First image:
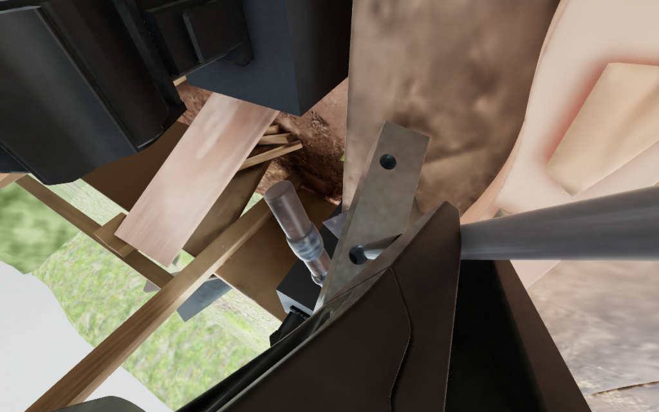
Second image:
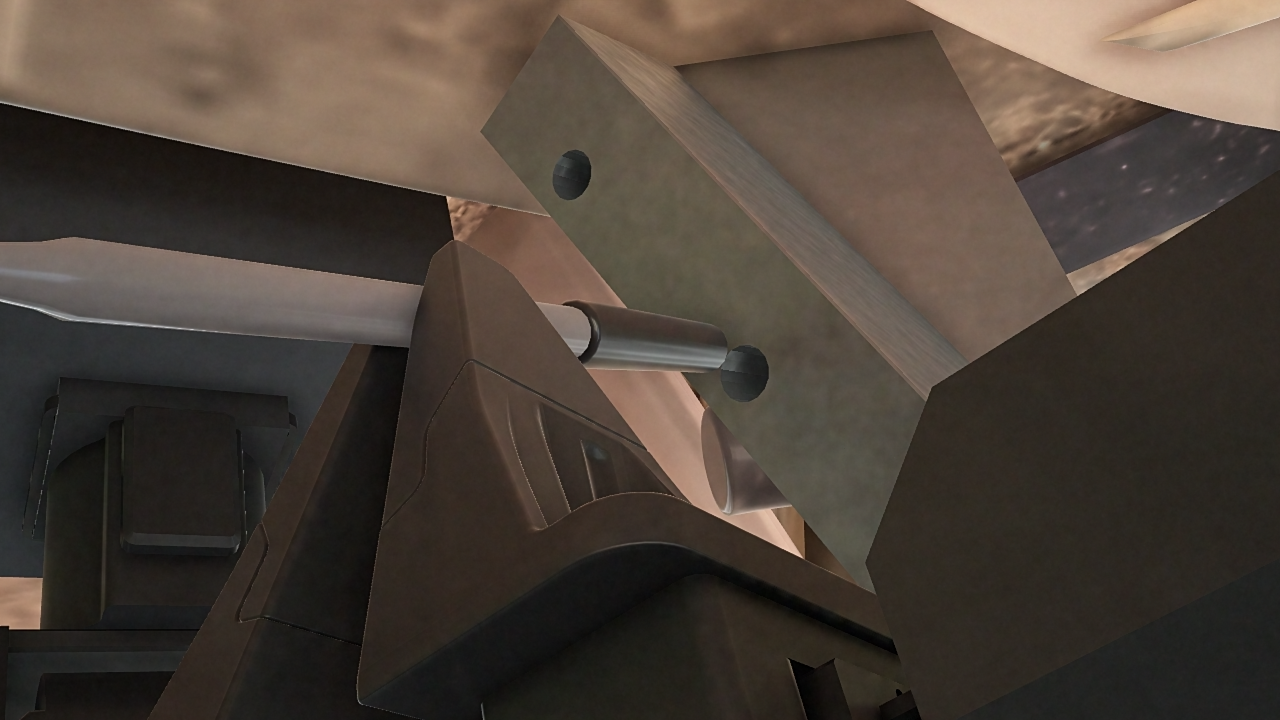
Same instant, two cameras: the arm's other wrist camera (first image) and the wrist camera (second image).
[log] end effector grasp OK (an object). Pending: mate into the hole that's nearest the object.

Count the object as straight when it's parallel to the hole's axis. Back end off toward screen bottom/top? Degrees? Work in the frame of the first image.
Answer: Toward screen bottom, 8°

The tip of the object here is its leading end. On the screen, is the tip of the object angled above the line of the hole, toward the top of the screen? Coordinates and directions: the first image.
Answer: Yes

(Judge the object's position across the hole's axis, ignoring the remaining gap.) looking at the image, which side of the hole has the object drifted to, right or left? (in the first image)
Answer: right

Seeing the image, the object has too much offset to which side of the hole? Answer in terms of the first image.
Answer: The right

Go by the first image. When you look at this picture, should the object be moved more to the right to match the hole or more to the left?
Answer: left
